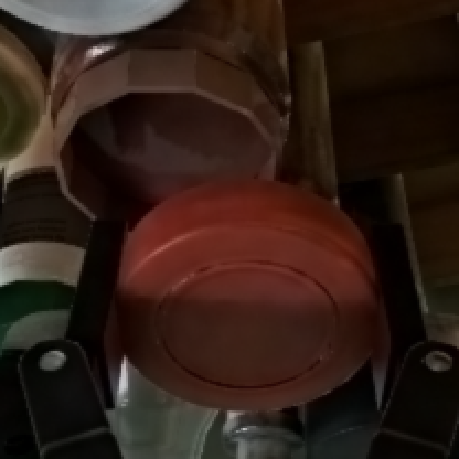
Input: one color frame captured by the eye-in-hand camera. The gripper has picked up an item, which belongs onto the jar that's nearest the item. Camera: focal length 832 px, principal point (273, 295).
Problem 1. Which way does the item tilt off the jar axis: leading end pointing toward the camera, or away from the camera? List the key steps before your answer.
Leading end at (246, 281)
10 mm back along its center line: (247, 314)
If it were straight, that would be at (247, 320)
The difference has a component of 5.4 px toward the camera
At about 2.62 px/mm, that's 5.4 / 2.62 = 2.1 mm
Its tail end leans asin(2.1 / 10) = 12° that way, so its leading end points away from the camera
=> away
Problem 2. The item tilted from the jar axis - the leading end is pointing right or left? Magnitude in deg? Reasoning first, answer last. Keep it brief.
Leading end at (246, 281)
10 mm back along its center line: (247, 314)
If it were straight, that would be at (247, 320)
The difference has a component of 0.9 px left
At about 4.75 px/mm, that's 0.9 / 4.75 = 0.2 mm
Its tail end leans asin(0.2 / 10) = 1° that way, so its leading end points right
=> 1° right
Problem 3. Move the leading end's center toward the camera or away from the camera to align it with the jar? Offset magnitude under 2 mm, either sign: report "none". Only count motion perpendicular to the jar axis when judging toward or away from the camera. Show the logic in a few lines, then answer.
Leading end at (246, 281), jar at (169, 173)
Gap along the axis ≈ 17.7 mm
Pushed straight on, it lands at (245, 219)
Its miss has a component of 44.5 px away from the camera
Scale that way ≈ 3.01 px/mm
Offset = 44.5 / 3.01 = 14.8 mm
=> toward
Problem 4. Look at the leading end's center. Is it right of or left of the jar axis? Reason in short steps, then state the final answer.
Leading end at (246, 281), jar at (169, 173)
Gap along the axis ≈ 17.7 mm
Pushed straight on, it lands at (245, 219)
Its miss has a component of 76.4 px right
Scale that way ≈ 4.52 px/mm
Offset = 76.4 / 4.52 = 16.9 mm
=> right
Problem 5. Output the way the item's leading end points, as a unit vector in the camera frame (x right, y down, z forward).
[-0.03, -0.69, 0.73]
